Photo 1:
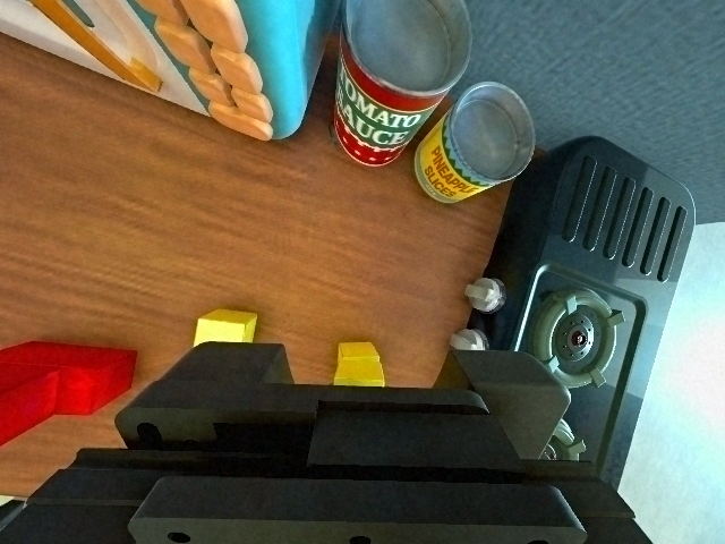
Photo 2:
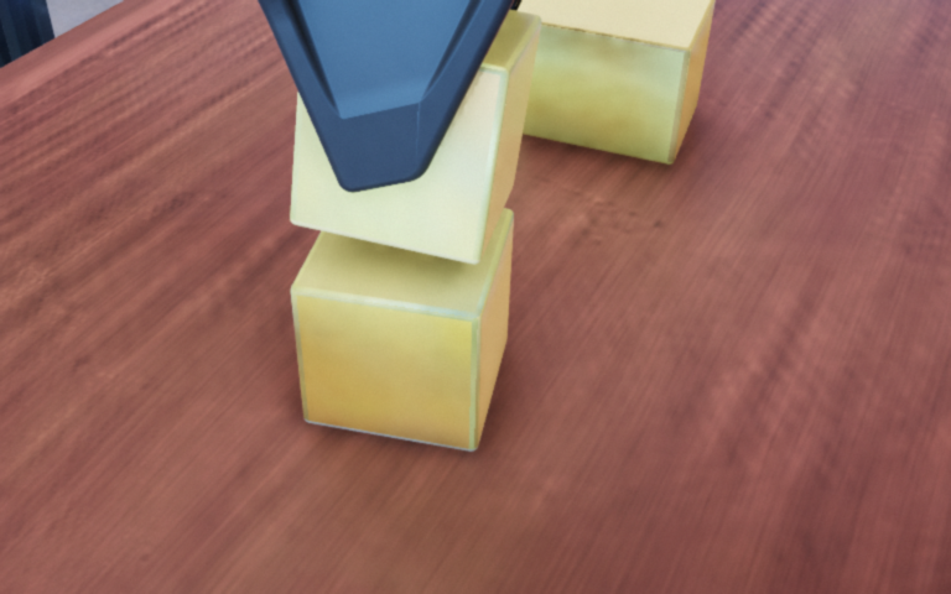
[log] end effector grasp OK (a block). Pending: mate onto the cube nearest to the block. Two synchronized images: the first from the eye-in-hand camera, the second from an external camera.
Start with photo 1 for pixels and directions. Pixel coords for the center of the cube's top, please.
(360, 375)
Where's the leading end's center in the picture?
(358, 381)
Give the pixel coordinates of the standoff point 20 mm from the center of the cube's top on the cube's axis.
(366, 391)
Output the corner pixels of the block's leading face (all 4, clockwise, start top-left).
(338, 359), (380, 361), (379, 402), (336, 400)
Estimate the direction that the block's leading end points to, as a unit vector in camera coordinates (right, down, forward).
[-0.01, 0.04, 1.00]
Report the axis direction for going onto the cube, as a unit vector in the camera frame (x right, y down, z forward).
[-0.20, -0.05, 0.98]
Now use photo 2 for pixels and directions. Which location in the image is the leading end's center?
(408, 204)
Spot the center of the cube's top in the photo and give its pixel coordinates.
(407, 245)
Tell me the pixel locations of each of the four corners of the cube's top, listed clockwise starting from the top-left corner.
(343, 183), (516, 206), (482, 318), (286, 289)
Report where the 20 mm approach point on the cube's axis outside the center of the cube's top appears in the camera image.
(405, 136)
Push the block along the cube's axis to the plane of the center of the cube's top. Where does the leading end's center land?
(408, 235)
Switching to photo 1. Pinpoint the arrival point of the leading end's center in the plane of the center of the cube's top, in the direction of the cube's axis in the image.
(357, 376)
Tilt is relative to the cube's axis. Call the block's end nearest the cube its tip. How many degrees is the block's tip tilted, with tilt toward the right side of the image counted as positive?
9°
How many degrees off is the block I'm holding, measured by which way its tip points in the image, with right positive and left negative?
9°
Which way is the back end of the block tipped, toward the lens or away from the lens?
Toward the lens
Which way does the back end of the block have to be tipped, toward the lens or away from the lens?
Away from the lens
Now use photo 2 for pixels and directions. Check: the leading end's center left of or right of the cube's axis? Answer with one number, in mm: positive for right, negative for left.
+0.2
